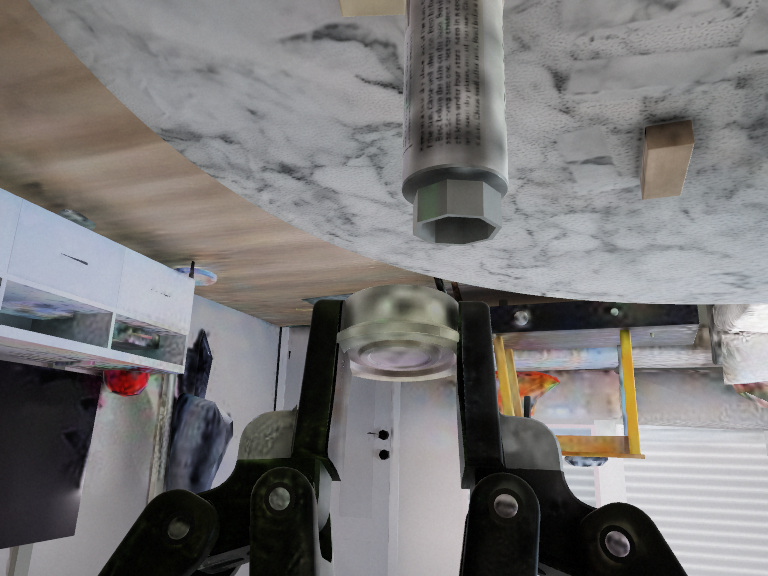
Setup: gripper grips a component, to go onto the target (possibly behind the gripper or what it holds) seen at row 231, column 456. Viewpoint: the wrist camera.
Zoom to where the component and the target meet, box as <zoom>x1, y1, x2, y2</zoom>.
<zoom>260, 160, 640, 540</zoom>
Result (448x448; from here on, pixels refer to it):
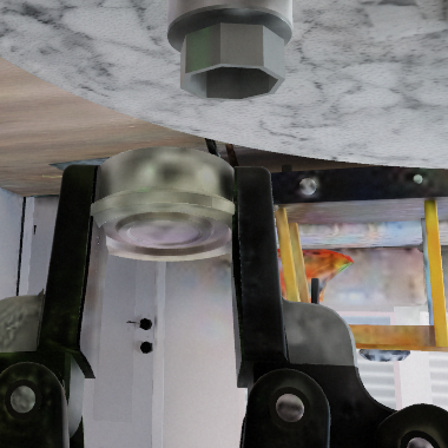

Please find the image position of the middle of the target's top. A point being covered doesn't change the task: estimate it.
[231, 84]

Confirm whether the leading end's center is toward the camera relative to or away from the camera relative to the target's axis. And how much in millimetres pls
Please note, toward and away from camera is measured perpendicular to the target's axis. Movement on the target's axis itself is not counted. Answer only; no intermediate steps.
Toward, 7 mm

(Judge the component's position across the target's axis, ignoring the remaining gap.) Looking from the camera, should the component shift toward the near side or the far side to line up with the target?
Far side

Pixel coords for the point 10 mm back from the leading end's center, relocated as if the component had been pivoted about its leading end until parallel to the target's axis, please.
[164, 223]

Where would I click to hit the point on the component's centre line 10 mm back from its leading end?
[164, 221]

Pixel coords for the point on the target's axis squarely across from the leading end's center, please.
[232, 184]

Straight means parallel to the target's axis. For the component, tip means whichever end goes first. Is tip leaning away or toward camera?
away

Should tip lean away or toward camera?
toward

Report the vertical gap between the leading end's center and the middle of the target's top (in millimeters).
23 mm

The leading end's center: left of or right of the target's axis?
Left

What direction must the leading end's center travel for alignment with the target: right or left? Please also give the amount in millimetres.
Right, 14 mm

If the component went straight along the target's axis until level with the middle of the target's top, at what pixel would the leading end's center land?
[167, 71]

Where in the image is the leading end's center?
[165, 175]

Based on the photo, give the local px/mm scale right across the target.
4.5

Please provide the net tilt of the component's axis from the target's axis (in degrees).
10 deg
